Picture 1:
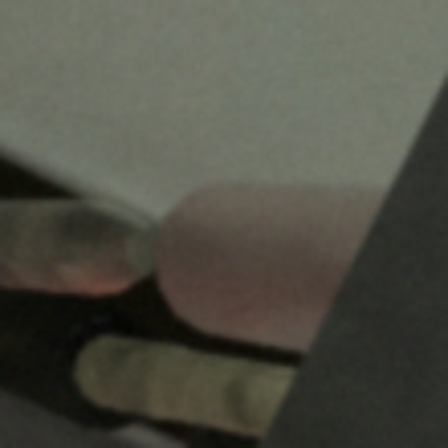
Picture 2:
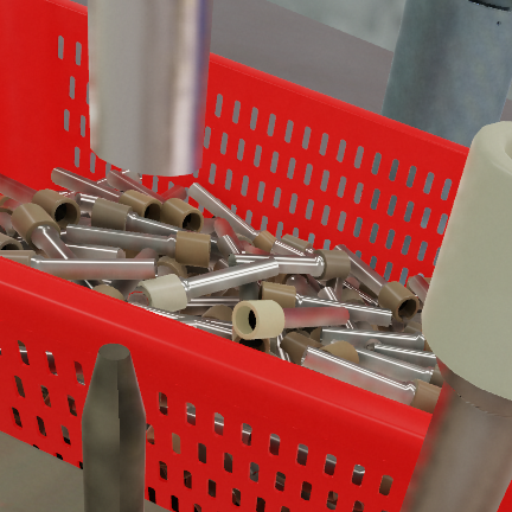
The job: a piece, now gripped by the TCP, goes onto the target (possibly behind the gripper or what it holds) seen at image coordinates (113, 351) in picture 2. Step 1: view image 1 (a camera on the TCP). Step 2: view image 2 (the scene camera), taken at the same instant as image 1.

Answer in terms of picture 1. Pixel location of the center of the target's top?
(146, 250)

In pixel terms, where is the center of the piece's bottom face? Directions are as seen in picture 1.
(228, 258)

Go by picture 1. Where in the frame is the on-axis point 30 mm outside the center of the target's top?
(279, 256)

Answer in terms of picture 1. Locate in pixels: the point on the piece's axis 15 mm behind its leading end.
(308, 267)

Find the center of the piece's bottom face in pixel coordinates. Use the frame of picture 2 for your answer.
(148, 153)

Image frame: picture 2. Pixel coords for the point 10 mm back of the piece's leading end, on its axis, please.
(150, 61)

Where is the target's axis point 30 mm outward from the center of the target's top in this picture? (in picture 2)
(113, 136)

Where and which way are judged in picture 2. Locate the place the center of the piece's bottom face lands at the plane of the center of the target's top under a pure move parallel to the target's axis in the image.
(142, 355)

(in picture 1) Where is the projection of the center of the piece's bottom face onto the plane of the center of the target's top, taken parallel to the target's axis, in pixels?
(105, 251)

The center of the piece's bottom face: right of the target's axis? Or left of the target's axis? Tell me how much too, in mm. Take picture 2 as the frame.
right, 3.7 mm

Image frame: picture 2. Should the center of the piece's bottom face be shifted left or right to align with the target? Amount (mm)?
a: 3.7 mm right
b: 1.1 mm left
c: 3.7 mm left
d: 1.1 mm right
c
